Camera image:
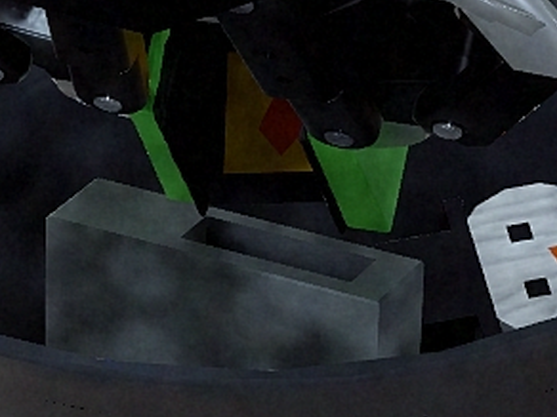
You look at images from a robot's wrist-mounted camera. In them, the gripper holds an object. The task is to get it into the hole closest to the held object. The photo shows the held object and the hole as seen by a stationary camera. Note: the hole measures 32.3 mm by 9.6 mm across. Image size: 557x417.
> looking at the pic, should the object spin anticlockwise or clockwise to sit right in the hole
clockwise
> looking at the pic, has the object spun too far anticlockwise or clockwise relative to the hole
anticlockwise
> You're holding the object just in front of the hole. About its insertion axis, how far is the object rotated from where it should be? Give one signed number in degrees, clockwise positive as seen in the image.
-35°
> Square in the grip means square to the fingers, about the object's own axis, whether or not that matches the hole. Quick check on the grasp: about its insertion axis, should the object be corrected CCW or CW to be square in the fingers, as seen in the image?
CW
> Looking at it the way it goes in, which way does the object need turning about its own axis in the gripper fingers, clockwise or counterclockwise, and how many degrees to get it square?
23° clockwise
